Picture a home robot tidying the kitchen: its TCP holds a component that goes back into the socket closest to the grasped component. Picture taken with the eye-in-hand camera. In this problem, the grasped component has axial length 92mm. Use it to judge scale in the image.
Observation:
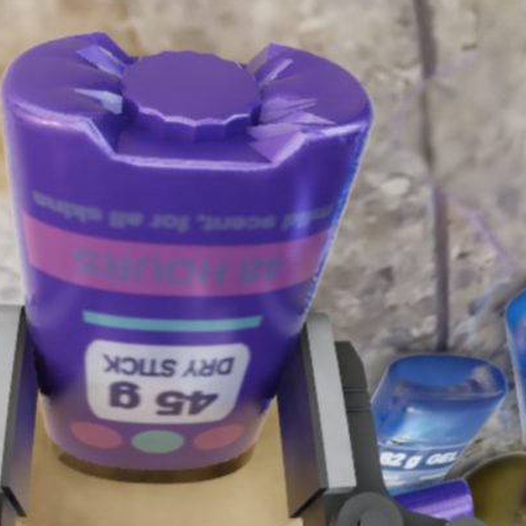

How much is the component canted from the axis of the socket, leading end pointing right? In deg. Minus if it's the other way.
0
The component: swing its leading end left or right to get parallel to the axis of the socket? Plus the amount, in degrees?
0 degrees
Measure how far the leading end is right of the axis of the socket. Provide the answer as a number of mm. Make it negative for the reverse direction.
0
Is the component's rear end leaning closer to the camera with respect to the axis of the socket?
yes
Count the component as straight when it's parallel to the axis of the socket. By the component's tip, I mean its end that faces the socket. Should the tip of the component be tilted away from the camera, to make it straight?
No
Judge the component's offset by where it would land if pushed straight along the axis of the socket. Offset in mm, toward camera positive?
2 mm
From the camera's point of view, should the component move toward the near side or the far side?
Toward the far side.
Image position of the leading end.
(153, 416)
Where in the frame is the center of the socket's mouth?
(152, 435)
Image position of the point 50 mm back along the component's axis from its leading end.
(168, 282)
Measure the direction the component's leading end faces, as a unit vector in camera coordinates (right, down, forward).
[-0.08, 0.67, 0.74]
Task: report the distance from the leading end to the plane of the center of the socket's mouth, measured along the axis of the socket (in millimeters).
11 mm
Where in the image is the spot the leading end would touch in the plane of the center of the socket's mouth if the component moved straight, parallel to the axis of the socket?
(150, 442)
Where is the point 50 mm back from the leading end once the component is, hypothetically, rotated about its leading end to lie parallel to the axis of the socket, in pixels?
(173, 251)
